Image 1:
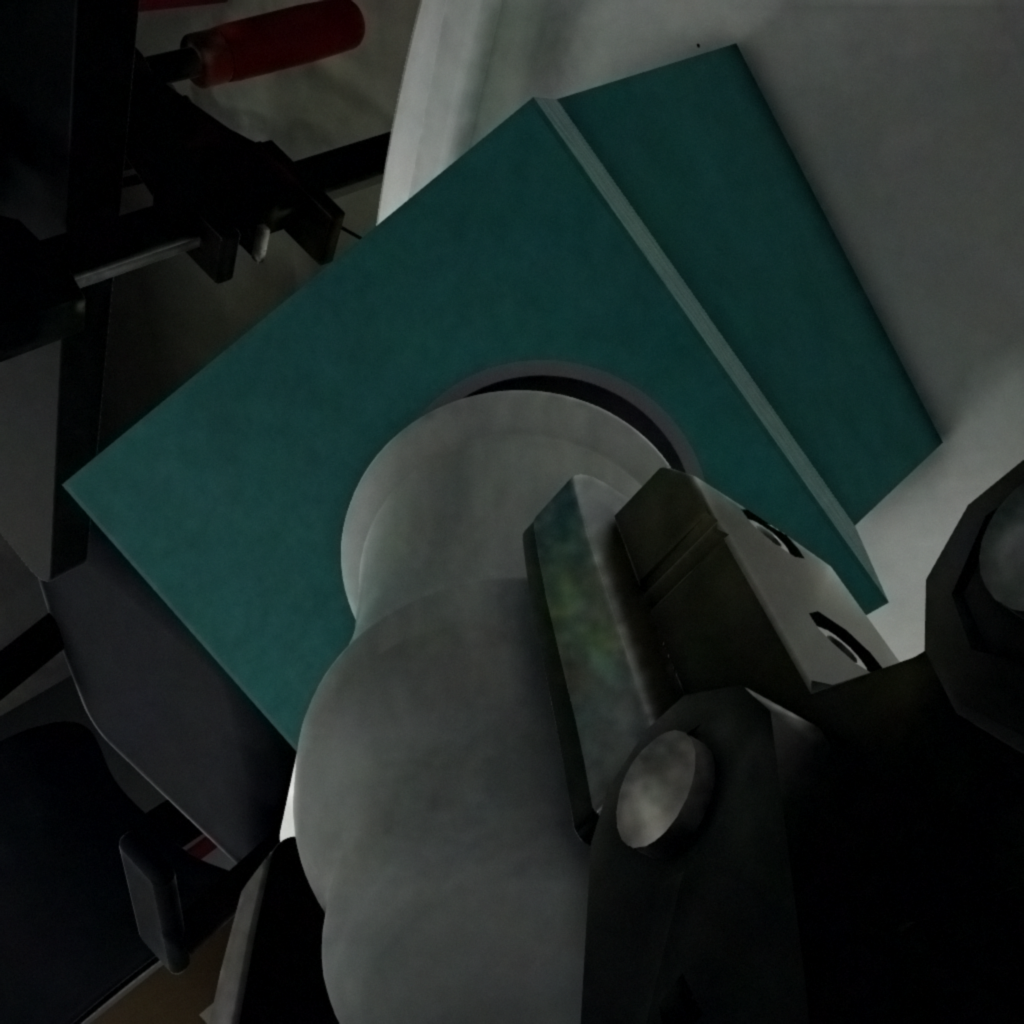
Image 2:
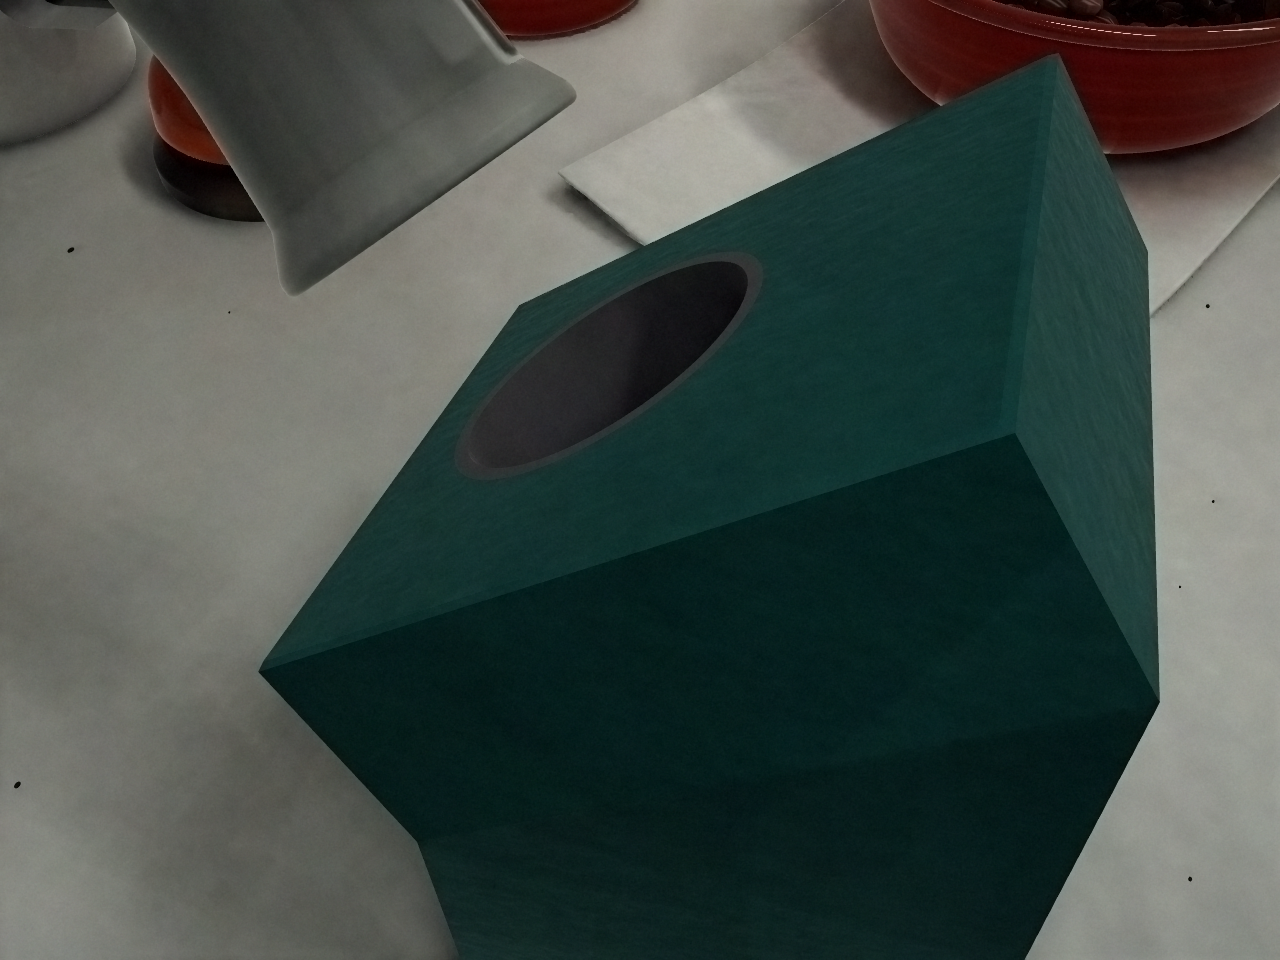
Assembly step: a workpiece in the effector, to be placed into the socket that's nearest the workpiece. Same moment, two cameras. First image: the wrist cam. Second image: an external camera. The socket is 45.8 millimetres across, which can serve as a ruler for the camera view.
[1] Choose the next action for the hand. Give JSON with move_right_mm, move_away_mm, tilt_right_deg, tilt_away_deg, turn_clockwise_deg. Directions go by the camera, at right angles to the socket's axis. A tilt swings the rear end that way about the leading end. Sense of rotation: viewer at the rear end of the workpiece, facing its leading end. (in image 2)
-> {"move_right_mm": 6.2, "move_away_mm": 2.1, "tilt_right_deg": 0, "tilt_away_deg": -8, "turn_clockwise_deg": 0}
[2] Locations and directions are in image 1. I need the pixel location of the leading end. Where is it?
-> [519, 557]
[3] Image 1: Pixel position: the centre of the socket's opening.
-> [545, 519]
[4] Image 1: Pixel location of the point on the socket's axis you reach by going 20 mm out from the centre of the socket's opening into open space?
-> [529, 569]
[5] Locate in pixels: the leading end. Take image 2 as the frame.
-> [435, 199]
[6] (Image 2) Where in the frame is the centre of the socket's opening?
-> [603, 360]
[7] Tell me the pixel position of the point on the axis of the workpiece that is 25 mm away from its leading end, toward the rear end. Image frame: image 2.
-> [314, 26]
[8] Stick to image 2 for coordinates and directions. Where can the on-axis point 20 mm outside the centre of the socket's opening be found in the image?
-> [522, 241]
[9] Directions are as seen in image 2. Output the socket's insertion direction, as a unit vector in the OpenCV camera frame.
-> [0.53, 0.75, 0.40]
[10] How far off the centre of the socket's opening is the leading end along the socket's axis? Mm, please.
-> 31 mm
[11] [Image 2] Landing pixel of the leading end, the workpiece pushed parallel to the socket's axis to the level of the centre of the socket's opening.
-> [569, 389]
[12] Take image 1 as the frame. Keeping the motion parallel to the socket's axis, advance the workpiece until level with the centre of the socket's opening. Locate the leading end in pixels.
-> [545, 479]
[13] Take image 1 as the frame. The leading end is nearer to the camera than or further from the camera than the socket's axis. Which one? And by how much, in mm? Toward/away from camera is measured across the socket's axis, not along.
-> Nearer, 6 mm
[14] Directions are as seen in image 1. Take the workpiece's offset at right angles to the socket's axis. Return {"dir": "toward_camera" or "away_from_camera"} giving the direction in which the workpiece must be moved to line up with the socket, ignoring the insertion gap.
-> {"dir": "away_from_camera"}
